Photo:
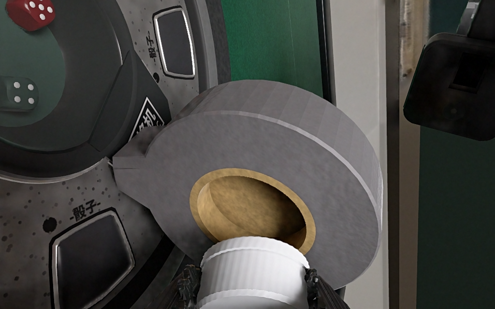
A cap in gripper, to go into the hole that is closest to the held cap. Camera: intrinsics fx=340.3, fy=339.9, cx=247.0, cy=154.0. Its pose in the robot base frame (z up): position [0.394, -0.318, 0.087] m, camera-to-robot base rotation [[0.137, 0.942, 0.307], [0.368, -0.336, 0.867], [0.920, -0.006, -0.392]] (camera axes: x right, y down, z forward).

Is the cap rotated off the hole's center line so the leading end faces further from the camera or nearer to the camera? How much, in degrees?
0.7° nearer
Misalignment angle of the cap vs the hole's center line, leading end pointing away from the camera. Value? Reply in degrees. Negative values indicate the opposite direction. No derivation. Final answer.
-0.7
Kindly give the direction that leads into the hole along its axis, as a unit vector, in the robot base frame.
[-0.26, 0.96, 0.00]
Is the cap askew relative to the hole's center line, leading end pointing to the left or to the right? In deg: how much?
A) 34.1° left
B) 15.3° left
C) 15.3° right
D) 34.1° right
B
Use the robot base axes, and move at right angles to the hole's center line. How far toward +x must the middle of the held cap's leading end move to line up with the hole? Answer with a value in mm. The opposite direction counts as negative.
-9
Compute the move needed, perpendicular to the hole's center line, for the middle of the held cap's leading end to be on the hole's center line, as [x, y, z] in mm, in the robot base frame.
[-9.0, -2.5, -2.6]
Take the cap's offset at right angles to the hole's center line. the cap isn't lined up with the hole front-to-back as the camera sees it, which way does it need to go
forward, toward the camera
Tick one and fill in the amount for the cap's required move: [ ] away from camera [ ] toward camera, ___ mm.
Toward camera, 7 mm
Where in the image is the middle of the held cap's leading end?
(255, 267)
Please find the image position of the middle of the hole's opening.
(249, 220)
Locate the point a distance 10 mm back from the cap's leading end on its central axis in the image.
(253, 301)
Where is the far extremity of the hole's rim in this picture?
(238, 252)
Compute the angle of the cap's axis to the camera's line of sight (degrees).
59.6
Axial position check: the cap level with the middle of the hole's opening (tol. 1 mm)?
No
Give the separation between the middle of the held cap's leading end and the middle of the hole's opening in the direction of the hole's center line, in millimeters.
9
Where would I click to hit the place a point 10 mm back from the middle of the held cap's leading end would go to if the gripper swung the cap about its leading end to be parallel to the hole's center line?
(243, 298)
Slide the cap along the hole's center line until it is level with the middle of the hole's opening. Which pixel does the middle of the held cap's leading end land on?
(263, 243)
